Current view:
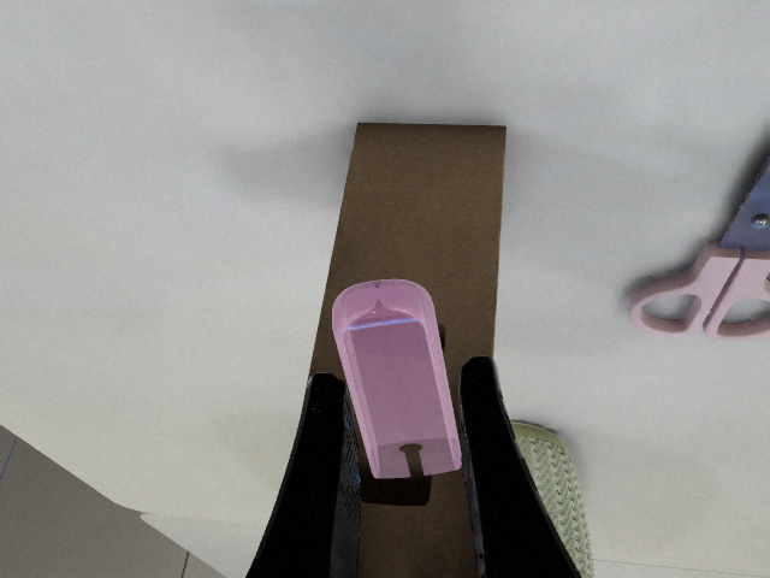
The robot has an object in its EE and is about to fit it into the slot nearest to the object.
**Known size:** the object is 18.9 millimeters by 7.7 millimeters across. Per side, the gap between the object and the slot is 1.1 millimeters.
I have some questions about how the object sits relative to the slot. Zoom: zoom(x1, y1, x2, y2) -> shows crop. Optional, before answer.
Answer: zoom(260, 240, 570, 550)
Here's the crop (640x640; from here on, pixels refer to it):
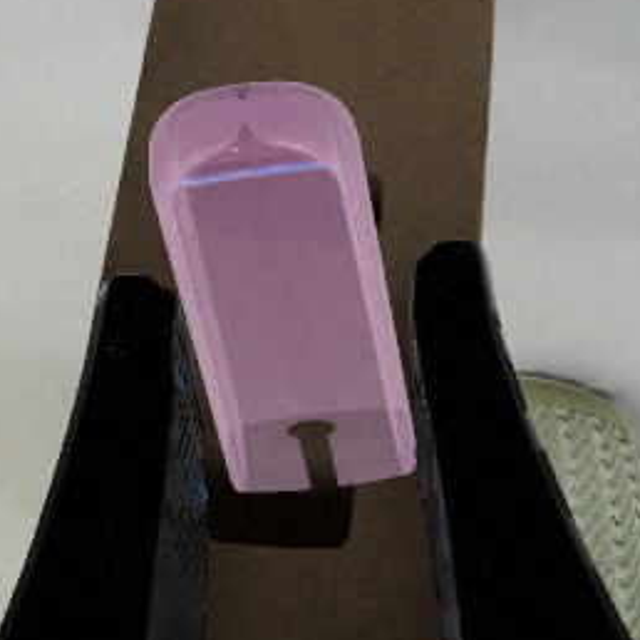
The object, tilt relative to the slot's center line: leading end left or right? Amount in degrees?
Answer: right, 1 degree
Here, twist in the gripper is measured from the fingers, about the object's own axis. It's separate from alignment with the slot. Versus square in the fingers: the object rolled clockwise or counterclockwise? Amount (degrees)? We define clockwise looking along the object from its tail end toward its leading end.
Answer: counterclockwise, 3 degrees
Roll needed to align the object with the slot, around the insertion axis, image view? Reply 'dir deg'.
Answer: cw 12
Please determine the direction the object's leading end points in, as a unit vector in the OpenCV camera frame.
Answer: [0.10, 0.50, 0.86]
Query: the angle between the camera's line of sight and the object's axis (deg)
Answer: 18 degrees
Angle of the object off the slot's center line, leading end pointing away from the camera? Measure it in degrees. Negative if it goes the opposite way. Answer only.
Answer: 1
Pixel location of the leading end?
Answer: [321, 450]
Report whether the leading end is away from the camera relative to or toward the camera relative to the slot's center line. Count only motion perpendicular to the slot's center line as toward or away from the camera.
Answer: away
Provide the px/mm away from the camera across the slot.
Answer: 9.6
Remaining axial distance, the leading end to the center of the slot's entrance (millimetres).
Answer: 3 mm
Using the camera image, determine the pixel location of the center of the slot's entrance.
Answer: [249, 496]
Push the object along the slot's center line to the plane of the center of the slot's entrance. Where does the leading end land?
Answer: [323, 459]
